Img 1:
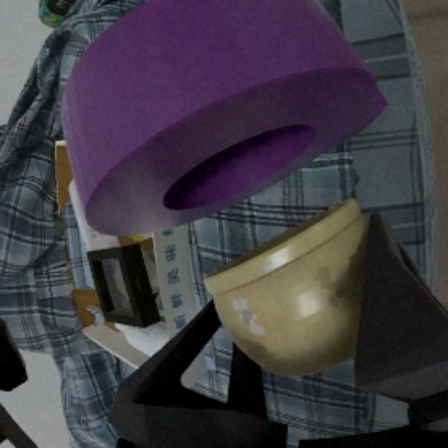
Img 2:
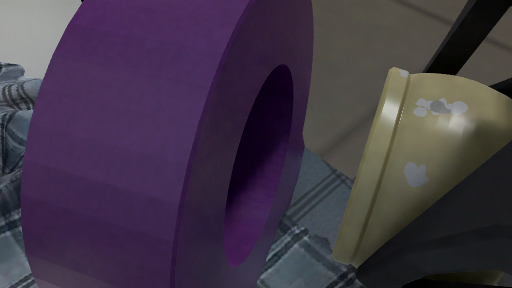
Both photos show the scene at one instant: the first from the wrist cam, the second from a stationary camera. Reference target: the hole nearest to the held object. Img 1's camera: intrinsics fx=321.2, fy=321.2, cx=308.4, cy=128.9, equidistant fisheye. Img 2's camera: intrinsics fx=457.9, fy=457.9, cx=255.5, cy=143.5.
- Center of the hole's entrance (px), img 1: (241, 172)
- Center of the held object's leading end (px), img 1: (278, 238)
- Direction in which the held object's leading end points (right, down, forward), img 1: [-0.49, -0.85, 0.20]
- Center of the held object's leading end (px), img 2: (359, 163)
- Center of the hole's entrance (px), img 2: (263, 165)
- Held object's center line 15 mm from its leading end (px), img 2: (401, 176)
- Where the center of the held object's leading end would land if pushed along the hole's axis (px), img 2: (268, 141)
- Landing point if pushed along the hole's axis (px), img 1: (240, 166)
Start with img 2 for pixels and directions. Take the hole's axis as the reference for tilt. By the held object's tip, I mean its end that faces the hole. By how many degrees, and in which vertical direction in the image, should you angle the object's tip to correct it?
3° down
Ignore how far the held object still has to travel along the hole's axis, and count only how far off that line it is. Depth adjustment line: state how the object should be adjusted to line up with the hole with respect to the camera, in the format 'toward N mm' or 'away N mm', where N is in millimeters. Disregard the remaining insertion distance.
away 2.9 mm
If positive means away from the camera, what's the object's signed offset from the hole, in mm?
-2.9 mm
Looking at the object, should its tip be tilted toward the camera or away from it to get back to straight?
away
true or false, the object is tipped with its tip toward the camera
true
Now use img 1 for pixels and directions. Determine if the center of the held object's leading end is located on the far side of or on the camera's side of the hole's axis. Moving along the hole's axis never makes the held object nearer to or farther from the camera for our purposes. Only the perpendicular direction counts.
Camera's side
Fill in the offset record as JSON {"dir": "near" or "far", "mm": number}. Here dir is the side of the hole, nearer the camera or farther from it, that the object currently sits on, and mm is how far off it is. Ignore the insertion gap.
{"dir": "near", "mm": 9.9}
